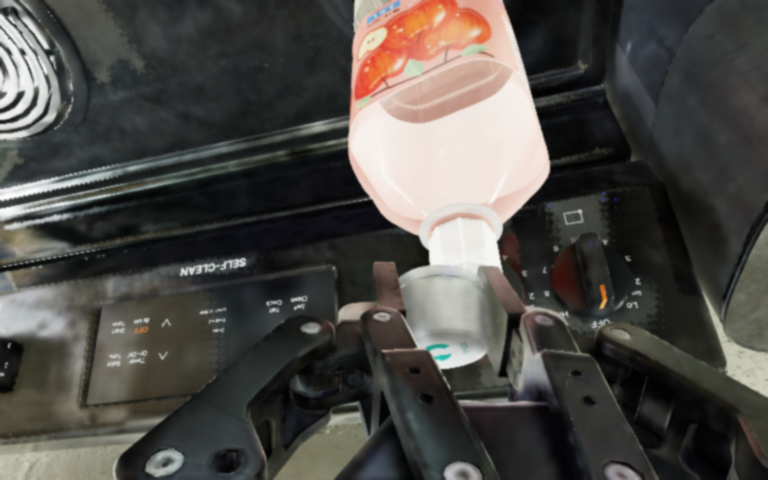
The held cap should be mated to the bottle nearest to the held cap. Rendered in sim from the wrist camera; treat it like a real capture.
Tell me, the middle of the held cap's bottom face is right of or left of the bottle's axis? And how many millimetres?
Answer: Left, 10.9 mm
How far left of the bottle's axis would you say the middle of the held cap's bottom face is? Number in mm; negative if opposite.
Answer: +10.9
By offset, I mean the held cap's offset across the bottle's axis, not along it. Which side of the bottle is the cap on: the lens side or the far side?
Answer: the lens side
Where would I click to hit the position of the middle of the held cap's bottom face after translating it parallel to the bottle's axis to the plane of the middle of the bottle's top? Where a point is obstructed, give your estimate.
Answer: x=434, y=267
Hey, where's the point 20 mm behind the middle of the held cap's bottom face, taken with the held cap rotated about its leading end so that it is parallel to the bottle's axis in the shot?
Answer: x=441, y=342
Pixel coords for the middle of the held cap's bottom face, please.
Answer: x=436, y=289
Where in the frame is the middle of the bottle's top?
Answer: x=466, y=279
